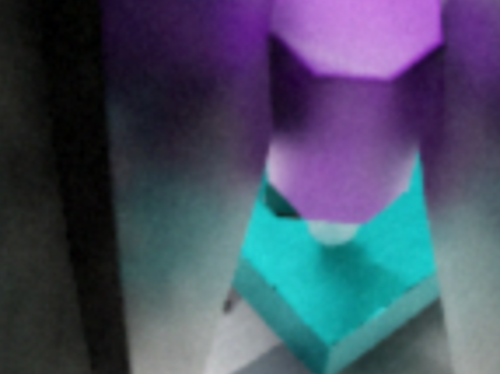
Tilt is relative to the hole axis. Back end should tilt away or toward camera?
away

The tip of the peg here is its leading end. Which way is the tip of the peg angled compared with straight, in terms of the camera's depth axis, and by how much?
Away from the camera, 11.9°

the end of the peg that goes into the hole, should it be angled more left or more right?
left

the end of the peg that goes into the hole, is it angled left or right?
right

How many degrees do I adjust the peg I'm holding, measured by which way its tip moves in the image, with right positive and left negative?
-1.7°

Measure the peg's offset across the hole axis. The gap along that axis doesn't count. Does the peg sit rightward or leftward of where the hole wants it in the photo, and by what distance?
Rightward, 7 mm

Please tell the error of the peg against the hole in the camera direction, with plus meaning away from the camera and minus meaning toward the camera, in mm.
-9 mm

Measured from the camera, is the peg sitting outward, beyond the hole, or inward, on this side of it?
Inward
